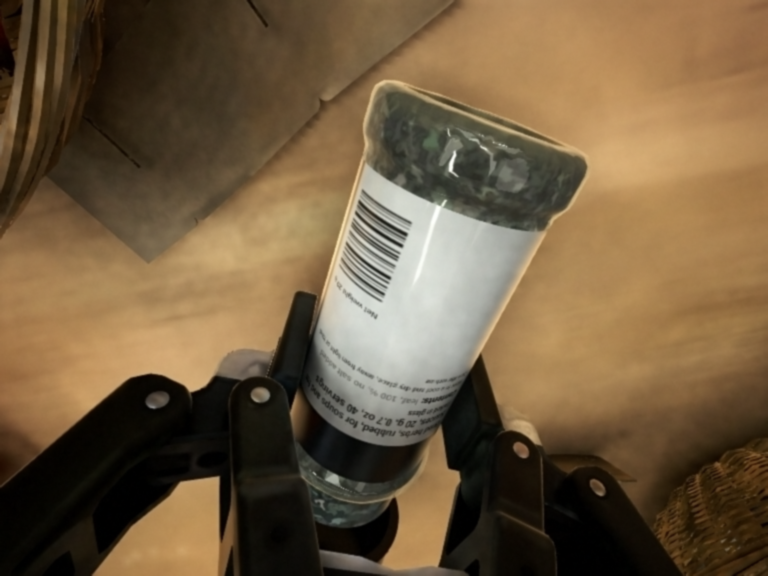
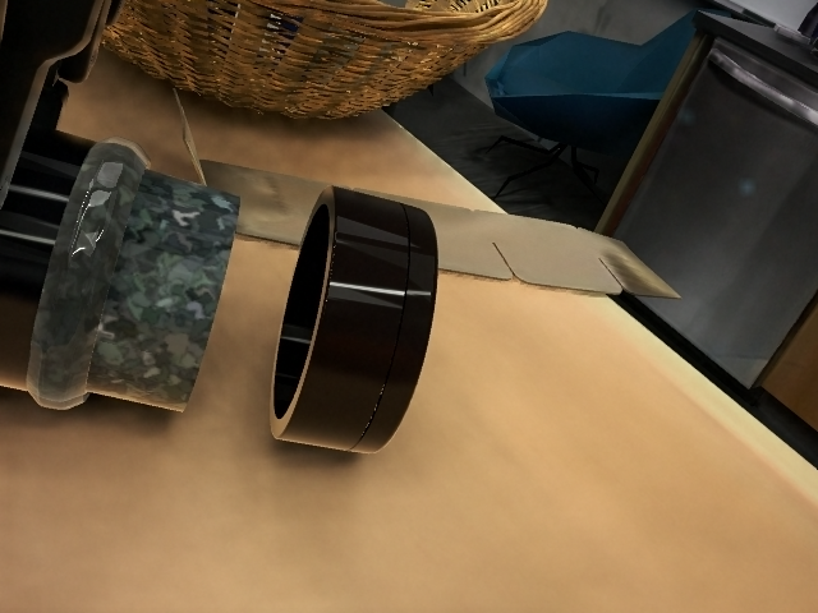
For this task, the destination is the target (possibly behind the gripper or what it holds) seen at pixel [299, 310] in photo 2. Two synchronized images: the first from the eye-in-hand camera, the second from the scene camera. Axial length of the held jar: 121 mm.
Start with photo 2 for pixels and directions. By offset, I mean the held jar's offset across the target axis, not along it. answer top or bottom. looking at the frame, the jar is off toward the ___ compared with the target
bottom
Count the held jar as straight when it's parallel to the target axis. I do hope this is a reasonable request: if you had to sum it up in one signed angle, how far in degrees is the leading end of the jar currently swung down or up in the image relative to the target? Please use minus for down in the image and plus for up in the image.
-3°
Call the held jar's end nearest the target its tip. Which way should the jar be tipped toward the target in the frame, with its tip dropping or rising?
rising
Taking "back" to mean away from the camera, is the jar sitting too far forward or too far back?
too far forward
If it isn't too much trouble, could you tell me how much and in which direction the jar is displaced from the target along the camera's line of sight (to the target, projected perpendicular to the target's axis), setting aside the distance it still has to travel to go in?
2 mm toward the camera
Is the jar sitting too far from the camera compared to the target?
No
